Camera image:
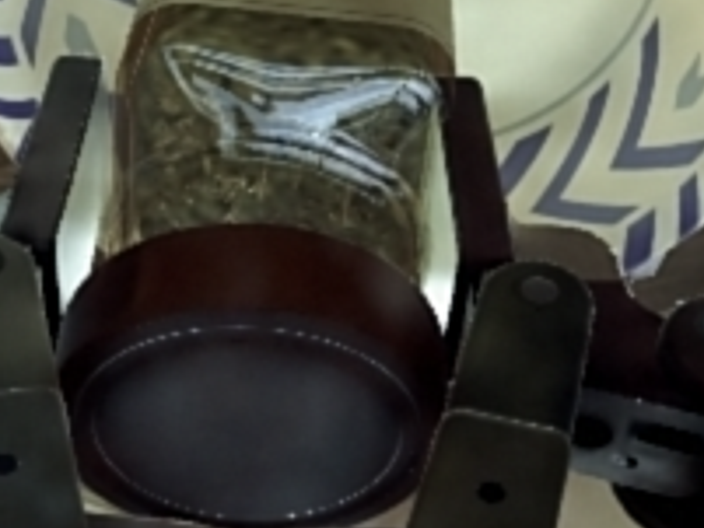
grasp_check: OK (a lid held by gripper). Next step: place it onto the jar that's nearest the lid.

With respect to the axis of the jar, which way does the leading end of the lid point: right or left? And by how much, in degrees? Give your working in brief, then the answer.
Leading end at [251, 354]
10 mm back along its center line: [247, 424]
If it were straight, that would be at [240, 420]
The difference has a component of 6.8 px right
At about 9.5 px/mm, that's 6.8 / 9.5 = 0.7 mm
Its rear end leans asin(0.7 / 10) = 4° that way, so its leading end points left
Final answer: 4 degrees left
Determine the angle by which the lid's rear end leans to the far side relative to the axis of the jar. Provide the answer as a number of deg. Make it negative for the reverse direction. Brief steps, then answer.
If it were straight, the lid would be seen about 48° from end-on
It's seen about 50° from end-on
Its rear end leans 50 - 48 = 2° to the far side, so its leading end points to the near side
Final answer: +2
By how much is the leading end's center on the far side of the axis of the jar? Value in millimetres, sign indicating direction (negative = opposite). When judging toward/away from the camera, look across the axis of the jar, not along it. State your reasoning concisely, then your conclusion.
Leading end at [251, 354], jar at [255, 318]
Gap along the axis ≈ 6.2 mm
Pushed straight on, it lands at [257, 315]
Its miss has a component of 2.9 px to the near side
Scale that way ≈ 5.9 px/mm
Offset = 2.9 / 5.9 = 0.5 mm
Final answer: -0.5
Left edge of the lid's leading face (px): [58, 331]
